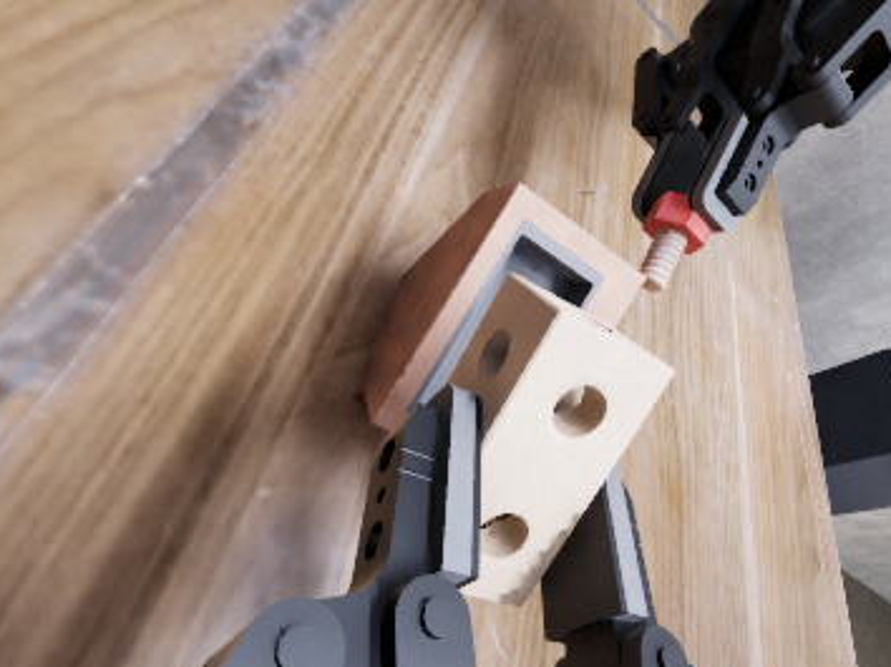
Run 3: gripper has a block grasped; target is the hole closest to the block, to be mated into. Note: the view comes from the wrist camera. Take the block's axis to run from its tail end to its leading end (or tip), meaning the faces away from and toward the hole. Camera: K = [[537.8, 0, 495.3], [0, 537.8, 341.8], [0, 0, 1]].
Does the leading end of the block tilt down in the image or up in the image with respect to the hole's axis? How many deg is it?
10° up
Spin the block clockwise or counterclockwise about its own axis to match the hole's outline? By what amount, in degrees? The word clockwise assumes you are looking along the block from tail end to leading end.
5° clockwise
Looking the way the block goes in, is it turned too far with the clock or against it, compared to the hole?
Against it
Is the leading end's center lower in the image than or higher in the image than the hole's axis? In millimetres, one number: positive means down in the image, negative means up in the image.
7.7
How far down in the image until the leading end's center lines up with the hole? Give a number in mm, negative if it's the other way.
-7.7
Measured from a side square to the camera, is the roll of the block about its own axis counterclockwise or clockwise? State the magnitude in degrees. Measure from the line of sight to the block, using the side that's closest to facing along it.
31° counterclockwise
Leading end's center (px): (496, 406)
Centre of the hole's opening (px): (508, 342)
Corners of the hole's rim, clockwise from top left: (521, 233), (594, 284), (496, 445), (417, 403)
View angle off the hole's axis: 21°
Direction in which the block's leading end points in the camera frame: [-0.29, -0.35, 0.89]
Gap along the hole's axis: 40.8 mm
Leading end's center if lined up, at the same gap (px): (559, 371)
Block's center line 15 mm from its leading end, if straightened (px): (516, 427)
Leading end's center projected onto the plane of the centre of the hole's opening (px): (458, 369)
